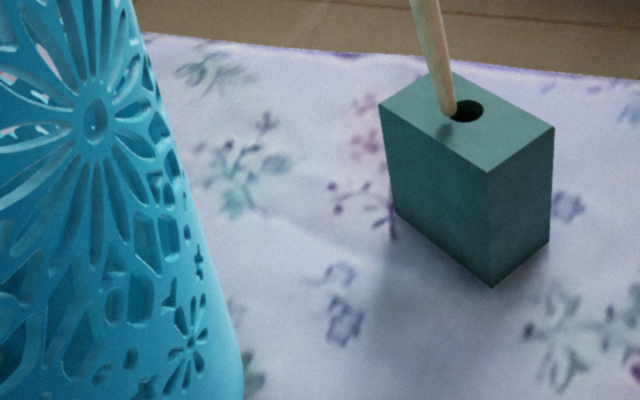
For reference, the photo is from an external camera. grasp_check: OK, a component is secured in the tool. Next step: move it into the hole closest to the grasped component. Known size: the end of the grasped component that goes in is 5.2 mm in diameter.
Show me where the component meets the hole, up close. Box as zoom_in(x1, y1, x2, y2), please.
zoom_in(370, 20, 550, 200)
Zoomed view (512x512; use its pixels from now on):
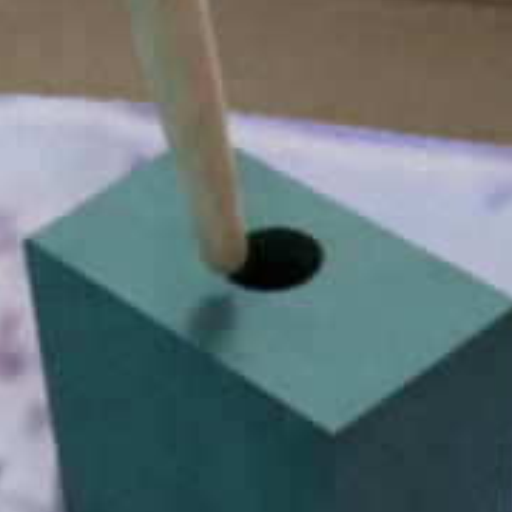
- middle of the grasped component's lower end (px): [226, 264]
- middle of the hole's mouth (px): [271, 259]
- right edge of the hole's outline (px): [323, 254]
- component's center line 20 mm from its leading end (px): [177, 51]
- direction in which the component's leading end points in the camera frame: [0.29, 0.72, 0.63]
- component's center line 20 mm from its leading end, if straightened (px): [210, 53]
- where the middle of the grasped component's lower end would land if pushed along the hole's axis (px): [228, 284]
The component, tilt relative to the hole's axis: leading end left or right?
right
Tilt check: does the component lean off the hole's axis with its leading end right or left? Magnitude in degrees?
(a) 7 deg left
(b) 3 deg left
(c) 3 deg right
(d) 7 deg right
d
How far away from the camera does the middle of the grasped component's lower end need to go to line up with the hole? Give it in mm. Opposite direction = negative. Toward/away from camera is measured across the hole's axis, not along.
+3
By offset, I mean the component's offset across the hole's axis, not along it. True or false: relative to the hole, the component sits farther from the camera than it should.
False
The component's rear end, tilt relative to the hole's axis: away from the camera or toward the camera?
away
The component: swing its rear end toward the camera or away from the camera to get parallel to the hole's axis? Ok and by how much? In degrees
toward, 3 deg
